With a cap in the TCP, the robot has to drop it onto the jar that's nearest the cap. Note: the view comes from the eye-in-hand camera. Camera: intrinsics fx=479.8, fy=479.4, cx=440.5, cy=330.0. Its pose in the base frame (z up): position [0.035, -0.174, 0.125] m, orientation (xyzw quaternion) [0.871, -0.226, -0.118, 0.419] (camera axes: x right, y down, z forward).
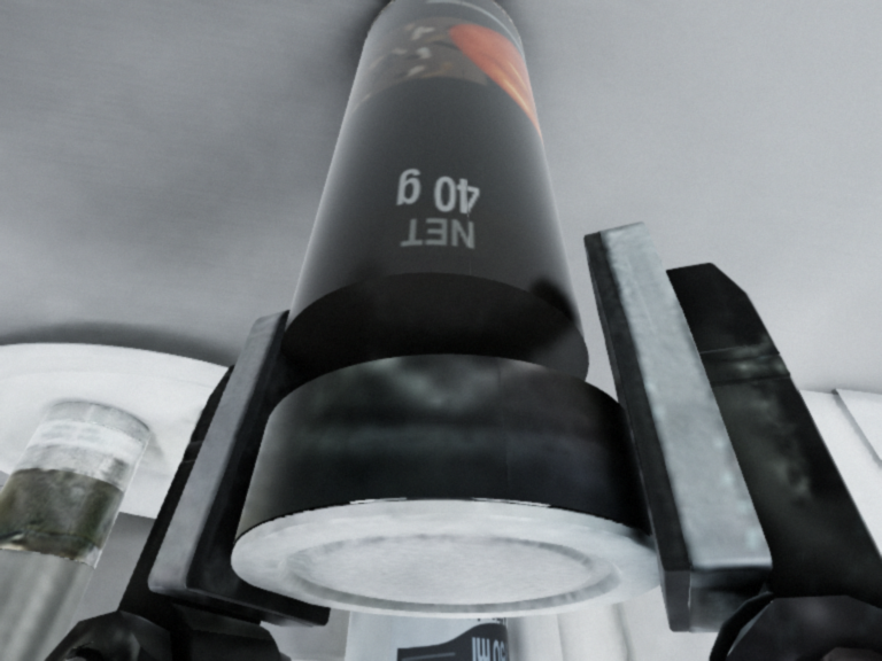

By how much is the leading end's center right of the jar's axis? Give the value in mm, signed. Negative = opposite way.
2
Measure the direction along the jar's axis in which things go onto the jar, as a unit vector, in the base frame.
[0.00, 0.00, -1.00]
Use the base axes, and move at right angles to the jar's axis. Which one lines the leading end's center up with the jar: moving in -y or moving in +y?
-y
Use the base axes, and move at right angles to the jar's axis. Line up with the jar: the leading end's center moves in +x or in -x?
-x
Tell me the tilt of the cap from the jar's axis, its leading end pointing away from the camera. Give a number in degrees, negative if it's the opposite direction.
1
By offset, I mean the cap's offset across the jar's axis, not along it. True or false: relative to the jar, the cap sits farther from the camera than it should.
False
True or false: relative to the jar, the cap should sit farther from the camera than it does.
True
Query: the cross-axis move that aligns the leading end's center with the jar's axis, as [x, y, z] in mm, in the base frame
[-3.0, -1.2, 0.0]
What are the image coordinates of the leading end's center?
[449, 459]
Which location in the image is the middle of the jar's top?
[434, 379]
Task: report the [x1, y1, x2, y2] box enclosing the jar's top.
[277, 272, 588, 444]
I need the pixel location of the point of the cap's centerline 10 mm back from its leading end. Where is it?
[448, 552]
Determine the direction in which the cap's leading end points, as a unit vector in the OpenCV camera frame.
[0.02, -0.78, 0.63]
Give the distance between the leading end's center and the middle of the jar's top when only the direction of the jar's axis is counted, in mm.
12 mm
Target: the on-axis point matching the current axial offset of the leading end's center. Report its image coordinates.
[431, 467]
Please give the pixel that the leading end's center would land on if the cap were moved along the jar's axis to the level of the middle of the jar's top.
[449, 369]
